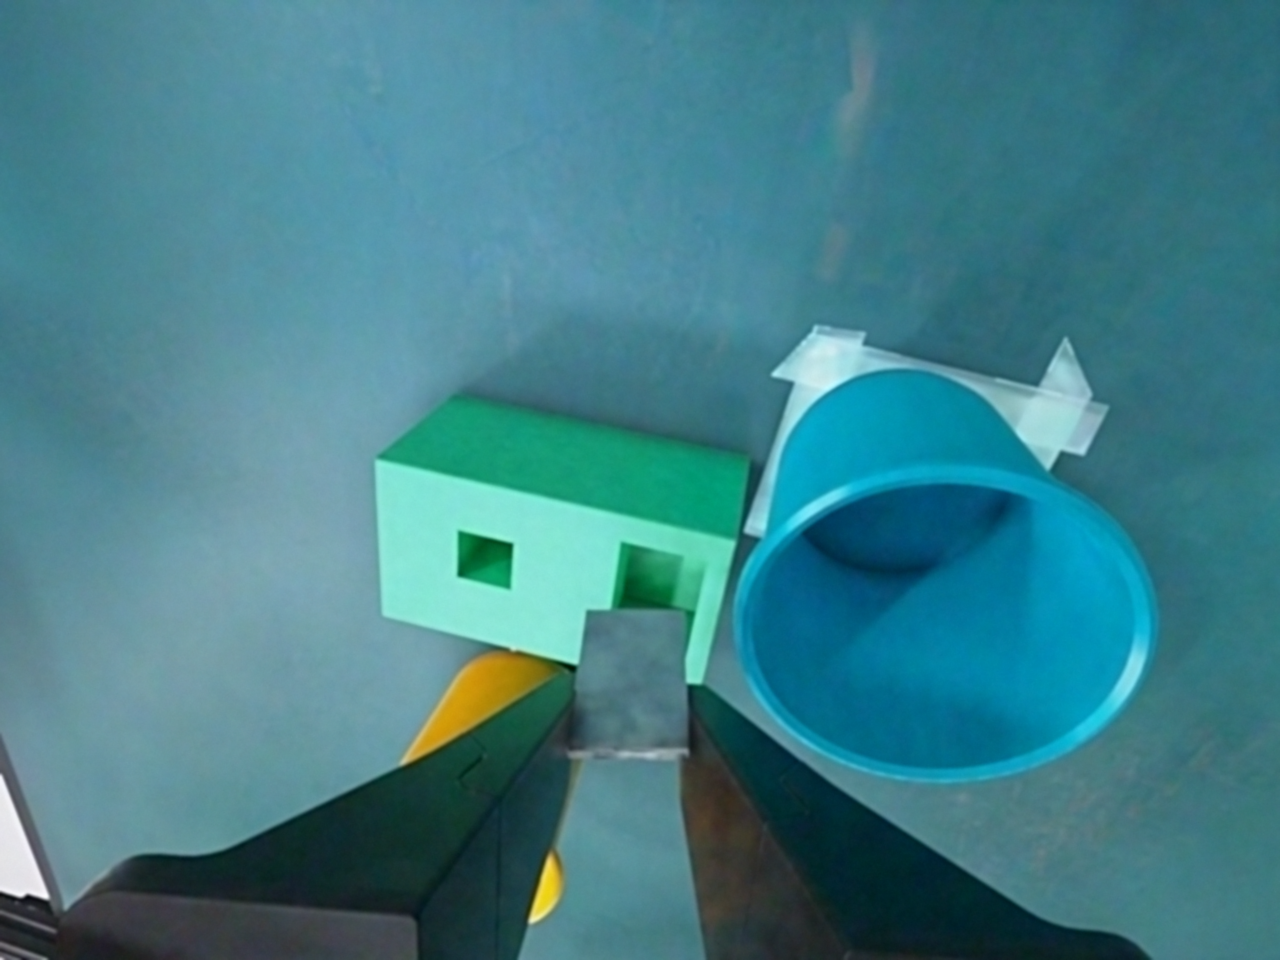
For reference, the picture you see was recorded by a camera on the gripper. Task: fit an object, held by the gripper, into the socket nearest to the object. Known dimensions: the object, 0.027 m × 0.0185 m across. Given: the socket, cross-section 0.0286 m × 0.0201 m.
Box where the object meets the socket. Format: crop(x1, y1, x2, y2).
crop(360, 320, 850, 810)
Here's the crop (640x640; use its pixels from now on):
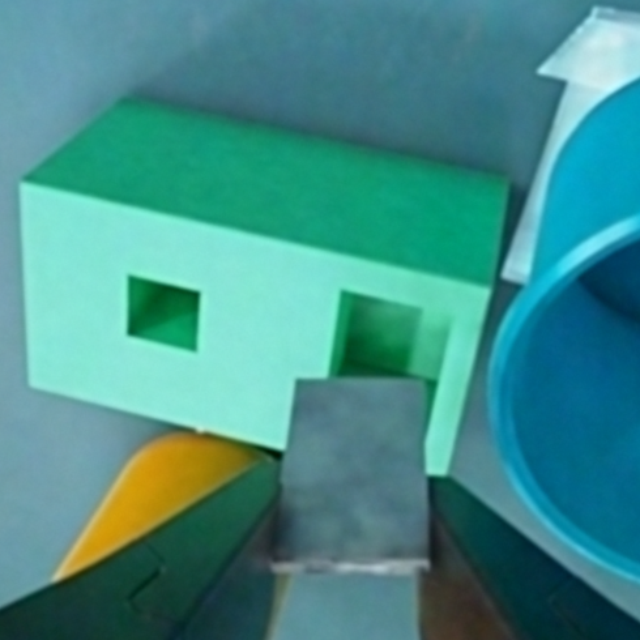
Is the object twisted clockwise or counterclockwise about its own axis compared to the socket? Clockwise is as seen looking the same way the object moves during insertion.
counterclockwise
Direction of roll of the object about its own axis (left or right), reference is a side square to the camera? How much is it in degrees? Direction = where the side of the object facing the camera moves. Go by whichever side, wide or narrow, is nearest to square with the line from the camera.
left, 3 deg
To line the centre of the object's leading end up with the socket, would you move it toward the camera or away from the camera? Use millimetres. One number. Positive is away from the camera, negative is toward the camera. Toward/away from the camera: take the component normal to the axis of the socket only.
5.4
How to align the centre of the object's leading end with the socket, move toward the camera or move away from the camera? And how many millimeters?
away, 5.4 mm
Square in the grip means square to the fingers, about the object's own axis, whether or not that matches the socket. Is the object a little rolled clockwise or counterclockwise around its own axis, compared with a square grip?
counterclockwise
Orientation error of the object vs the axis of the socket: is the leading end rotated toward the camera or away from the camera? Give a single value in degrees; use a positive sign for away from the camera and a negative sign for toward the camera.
-4
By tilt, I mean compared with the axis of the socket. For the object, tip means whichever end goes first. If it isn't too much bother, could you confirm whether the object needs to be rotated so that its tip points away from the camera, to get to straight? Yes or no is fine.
Yes
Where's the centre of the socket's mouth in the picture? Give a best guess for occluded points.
(384, 367)
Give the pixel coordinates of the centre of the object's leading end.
(361, 442)
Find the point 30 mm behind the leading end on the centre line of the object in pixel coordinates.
(351, 627)
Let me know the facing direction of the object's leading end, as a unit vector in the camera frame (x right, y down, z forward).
[0.04, -0.56, 0.83]
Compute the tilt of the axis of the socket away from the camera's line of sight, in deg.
38 deg
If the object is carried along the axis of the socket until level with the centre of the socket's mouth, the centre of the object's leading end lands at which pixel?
(391, 343)
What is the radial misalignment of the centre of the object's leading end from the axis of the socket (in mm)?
5.4 mm
